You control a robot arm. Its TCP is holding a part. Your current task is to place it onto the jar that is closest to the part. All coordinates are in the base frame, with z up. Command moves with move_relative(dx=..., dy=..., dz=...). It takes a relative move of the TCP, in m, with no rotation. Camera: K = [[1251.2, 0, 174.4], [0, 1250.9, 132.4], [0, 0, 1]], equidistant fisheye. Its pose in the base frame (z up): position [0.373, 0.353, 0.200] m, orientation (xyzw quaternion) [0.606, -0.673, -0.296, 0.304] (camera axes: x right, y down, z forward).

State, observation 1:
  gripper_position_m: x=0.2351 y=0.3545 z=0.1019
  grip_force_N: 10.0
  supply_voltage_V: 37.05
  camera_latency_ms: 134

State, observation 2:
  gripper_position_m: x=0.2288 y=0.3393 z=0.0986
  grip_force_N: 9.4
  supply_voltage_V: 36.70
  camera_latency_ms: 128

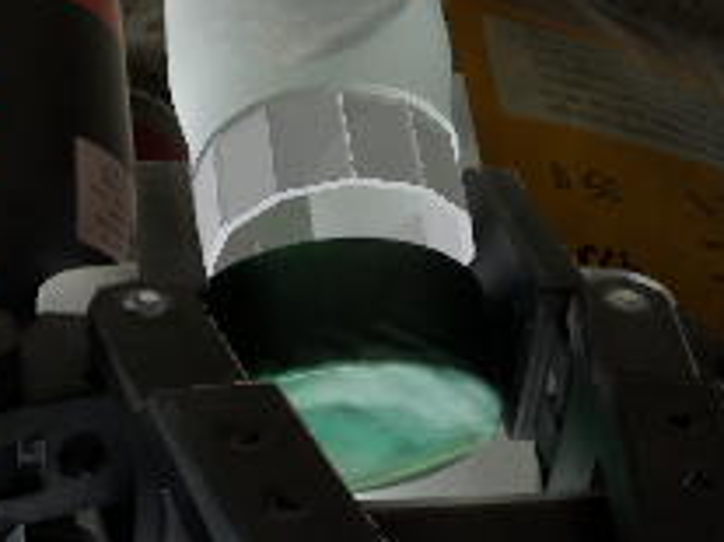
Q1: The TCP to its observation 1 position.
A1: move_relative(dx=0.0063, dy=0.0152, dz=0.0033)
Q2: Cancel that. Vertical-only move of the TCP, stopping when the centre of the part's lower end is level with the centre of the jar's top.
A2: move_relative(dx=0.0000, dy=0.0000, dz=-0.0049)
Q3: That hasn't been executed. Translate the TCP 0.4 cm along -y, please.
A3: move_relative(dx=0.0000, dy=-0.0040, dz=0.0000)
